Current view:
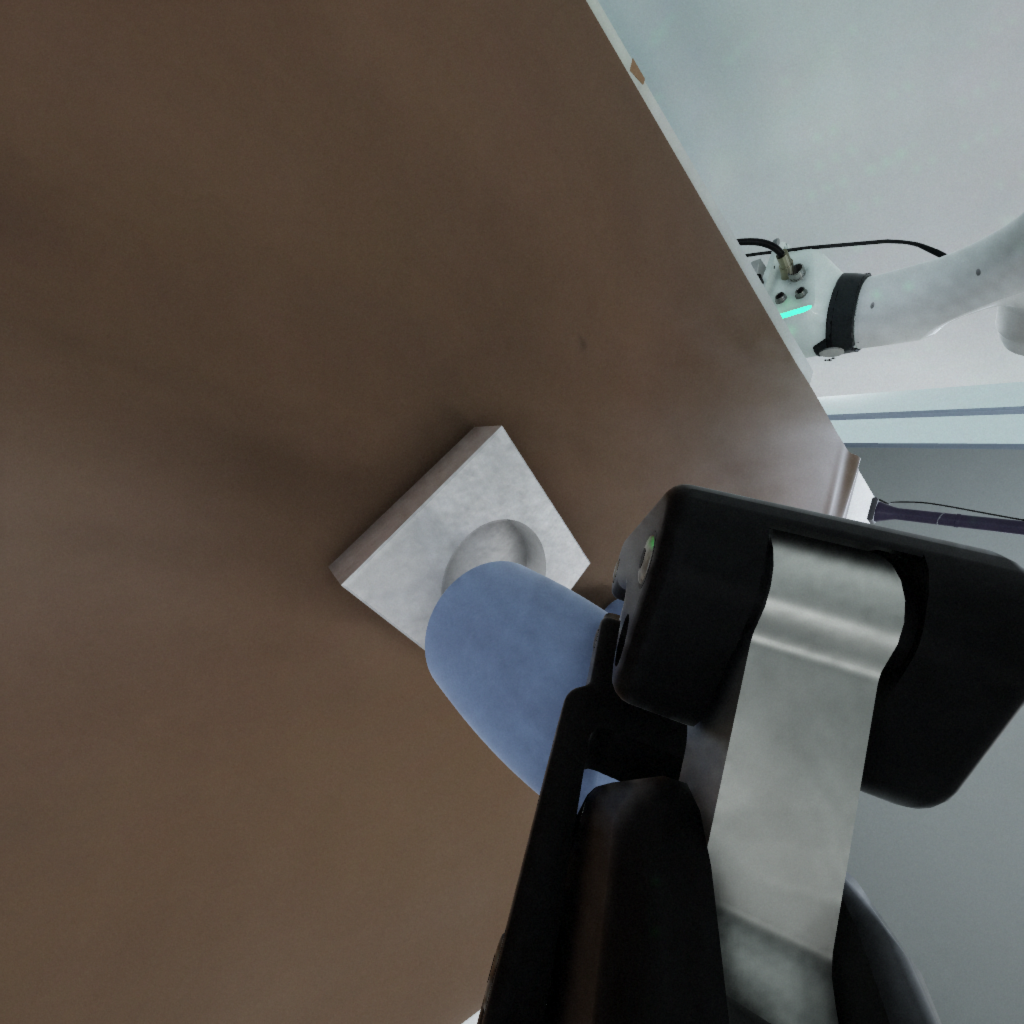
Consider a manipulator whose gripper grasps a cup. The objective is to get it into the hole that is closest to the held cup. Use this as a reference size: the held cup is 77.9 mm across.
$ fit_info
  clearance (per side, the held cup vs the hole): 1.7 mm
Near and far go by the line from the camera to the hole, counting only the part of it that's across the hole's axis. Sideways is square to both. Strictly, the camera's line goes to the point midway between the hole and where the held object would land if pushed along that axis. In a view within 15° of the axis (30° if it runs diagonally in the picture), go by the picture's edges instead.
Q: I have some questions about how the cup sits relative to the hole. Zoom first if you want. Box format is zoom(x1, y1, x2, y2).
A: zoom(270, 490, 660, 880)
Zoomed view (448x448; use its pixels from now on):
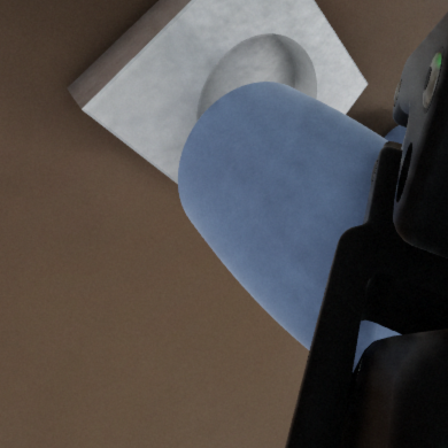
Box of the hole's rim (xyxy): [197, 33, 316, 174]
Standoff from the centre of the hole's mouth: 30.2 mm
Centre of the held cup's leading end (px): (257, 161)
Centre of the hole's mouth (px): (262, 104)
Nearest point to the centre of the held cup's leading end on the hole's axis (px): (296, 122)
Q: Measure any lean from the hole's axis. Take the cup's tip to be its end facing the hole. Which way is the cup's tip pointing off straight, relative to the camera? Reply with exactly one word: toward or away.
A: away
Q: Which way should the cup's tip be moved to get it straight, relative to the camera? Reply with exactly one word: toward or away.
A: toward
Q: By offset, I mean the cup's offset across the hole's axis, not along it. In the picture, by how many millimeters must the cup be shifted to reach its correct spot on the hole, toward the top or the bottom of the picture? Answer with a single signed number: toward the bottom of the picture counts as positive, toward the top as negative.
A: -25.7 mm
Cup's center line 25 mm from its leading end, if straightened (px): (289, 185)
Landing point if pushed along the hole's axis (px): (225, 138)
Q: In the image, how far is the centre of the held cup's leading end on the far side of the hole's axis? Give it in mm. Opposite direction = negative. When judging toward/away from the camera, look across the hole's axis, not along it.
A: -9.8
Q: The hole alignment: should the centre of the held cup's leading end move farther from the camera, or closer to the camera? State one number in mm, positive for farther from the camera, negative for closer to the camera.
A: 9.8
